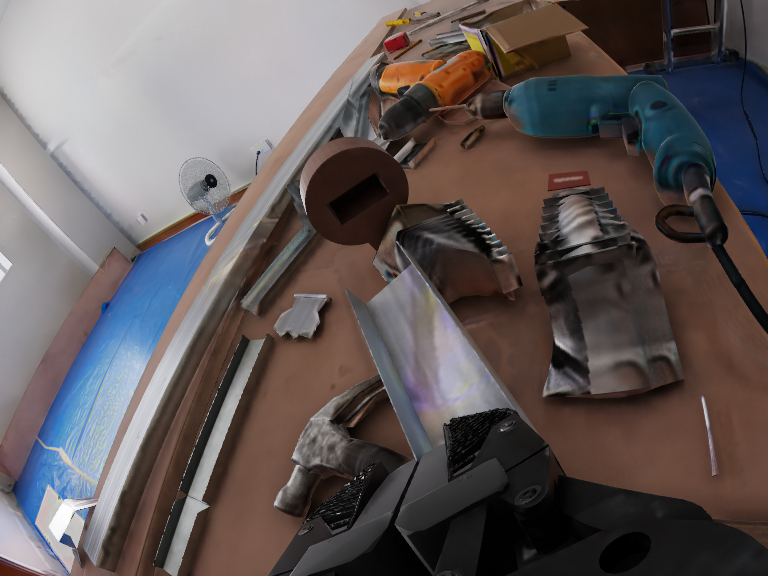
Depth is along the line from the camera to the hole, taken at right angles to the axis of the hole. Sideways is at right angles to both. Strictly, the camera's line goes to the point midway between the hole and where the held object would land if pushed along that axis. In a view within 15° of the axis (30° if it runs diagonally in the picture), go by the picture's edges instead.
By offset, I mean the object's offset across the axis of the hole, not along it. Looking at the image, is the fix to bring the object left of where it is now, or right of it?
The fix is to bring it right.

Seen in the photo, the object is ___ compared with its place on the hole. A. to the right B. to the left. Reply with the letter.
B

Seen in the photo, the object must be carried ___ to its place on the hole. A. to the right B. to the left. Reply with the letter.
A

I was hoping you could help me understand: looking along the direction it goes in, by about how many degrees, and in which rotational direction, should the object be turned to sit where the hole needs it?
10° clockwise

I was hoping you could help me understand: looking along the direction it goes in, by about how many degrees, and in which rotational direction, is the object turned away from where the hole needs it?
10° counterclockwise

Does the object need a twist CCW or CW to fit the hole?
It needs a 10° twist CW.

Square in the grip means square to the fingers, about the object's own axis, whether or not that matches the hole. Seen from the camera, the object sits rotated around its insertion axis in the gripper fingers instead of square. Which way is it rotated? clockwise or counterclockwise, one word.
counterclockwise

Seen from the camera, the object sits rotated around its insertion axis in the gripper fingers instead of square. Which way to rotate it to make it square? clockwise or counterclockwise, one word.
clockwise

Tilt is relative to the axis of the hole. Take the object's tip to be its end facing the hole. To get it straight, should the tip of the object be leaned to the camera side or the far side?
Lean it 2° to the camera side.

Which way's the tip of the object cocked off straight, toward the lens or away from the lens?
Away

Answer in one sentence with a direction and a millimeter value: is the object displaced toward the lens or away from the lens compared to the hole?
It is displaced 17.8 mm away from the lens.

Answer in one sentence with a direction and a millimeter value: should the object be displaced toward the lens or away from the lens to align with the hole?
It should be displaced 17.8 mm toward the lens.

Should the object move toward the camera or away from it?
toward
